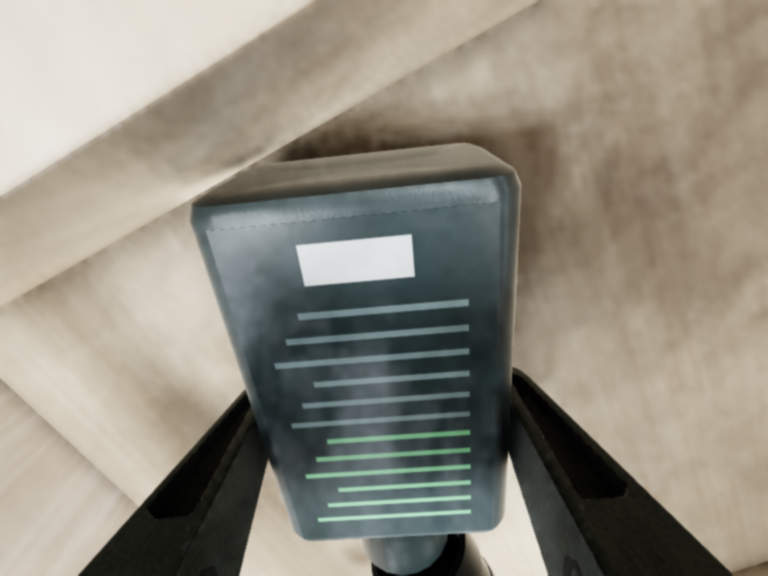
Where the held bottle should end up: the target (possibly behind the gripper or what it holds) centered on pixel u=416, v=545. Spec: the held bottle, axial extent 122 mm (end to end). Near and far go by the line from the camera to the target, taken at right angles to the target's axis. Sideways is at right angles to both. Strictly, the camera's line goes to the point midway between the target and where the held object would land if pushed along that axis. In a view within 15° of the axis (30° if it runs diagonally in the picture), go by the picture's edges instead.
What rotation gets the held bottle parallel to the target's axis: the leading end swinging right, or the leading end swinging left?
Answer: Right
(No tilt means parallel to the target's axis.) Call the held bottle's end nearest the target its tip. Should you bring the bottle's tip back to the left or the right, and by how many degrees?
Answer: The right, 17°
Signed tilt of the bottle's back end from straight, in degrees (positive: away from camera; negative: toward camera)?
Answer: -14°
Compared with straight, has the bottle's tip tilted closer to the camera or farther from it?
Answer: Farther from the camera.
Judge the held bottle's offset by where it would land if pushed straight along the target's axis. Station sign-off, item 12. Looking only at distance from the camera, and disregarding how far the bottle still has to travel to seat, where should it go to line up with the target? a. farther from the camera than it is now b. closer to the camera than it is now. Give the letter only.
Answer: b
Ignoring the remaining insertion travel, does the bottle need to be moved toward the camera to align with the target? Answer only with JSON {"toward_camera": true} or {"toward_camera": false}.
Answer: {"toward_camera": true}
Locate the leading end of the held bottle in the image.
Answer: [403, 526]
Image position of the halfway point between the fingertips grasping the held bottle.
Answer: [387, 389]
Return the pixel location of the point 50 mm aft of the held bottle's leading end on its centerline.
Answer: [389, 419]
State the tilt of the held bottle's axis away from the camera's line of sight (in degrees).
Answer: 33°
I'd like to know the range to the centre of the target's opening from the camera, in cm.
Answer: 16.6 cm
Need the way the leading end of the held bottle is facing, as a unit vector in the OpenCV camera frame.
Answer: [0.10, 0.89, 0.45]
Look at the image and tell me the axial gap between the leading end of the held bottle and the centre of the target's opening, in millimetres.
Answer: 8.6 mm
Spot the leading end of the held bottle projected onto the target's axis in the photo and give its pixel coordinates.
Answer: [405, 530]
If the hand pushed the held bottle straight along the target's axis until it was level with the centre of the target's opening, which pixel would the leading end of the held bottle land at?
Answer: [414, 541]
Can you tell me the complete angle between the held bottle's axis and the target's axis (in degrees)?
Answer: 22°
